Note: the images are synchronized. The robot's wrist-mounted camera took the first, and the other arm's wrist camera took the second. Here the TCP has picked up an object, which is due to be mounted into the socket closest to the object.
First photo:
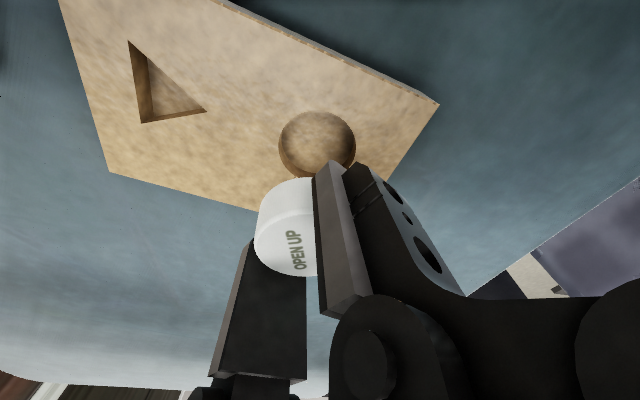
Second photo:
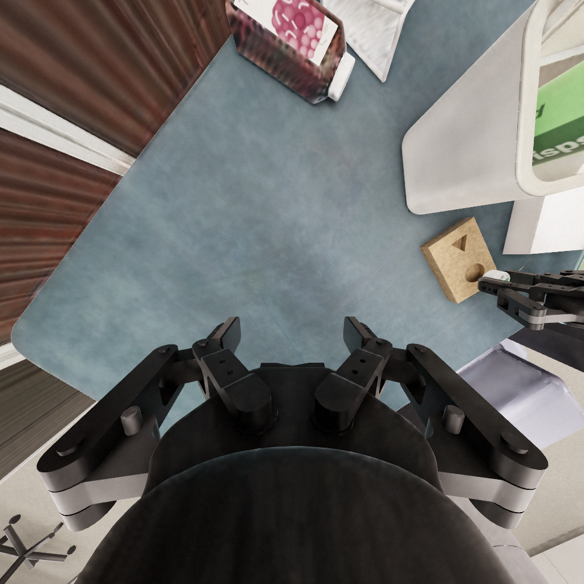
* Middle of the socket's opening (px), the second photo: (474, 273)
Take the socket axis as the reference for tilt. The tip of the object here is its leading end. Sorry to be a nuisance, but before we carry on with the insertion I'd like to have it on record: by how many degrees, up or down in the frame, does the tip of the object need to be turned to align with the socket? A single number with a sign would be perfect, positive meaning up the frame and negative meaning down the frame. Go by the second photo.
-3°
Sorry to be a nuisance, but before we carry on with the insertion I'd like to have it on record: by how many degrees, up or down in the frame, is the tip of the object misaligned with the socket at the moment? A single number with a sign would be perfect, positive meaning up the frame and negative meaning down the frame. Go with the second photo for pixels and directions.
+3°
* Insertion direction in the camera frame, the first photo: [0.01, -0.63, 0.77]
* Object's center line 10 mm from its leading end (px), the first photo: (308, 239)
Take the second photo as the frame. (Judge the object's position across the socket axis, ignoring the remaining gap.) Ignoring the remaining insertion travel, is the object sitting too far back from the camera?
No.
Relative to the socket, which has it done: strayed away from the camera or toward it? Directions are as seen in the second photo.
toward
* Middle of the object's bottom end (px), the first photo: (307, 215)
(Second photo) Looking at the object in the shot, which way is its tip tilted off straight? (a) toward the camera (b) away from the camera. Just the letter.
a
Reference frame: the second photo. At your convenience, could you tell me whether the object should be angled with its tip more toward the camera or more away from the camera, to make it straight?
Away
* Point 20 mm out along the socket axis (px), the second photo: (486, 275)
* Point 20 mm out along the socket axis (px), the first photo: (315, 176)
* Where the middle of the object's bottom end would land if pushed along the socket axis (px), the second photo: (470, 275)
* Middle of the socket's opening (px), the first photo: (317, 150)
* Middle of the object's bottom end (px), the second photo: (490, 279)
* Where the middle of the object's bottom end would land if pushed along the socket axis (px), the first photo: (311, 165)
